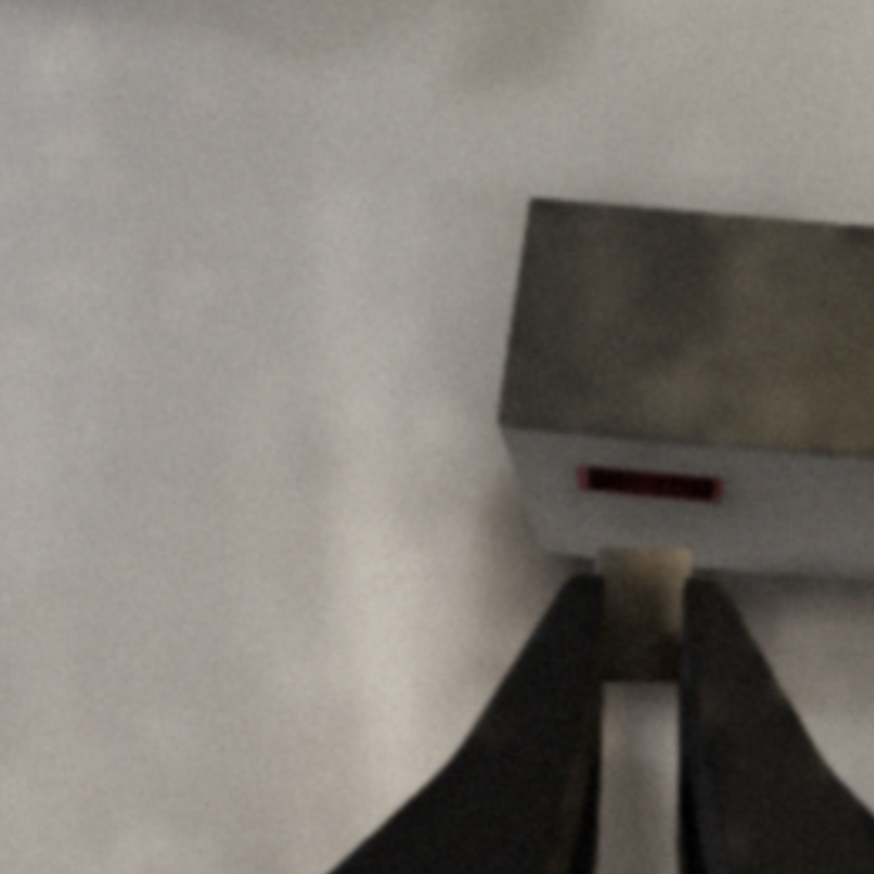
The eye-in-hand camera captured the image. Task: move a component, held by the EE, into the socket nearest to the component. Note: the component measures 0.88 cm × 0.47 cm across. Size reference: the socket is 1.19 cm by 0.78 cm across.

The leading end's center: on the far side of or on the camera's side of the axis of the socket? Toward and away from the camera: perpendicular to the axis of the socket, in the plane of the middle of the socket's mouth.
far side
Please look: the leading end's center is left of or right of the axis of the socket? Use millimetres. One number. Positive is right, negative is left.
0.1
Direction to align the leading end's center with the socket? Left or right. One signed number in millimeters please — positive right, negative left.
-0.1
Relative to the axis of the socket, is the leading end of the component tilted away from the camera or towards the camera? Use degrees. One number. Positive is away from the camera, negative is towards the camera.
-16
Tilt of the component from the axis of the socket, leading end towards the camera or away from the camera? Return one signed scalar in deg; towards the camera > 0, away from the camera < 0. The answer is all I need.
16
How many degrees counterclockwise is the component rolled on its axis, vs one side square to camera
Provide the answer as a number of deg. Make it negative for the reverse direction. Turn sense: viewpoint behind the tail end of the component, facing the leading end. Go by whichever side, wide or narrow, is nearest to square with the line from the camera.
0
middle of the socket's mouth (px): (649, 484)
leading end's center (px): (644, 546)
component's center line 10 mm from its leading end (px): (642, 653)
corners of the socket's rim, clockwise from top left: (583, 466), (716, 479), (712, 501), (587, 489)
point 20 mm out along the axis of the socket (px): (627, 700)
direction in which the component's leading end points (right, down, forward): [0.02, -0.98, 0.18]
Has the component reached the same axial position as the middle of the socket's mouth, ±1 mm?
no
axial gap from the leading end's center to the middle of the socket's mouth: 5.3 mm
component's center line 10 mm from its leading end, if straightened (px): (633, 652)
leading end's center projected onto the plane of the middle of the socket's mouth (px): (650, 492)
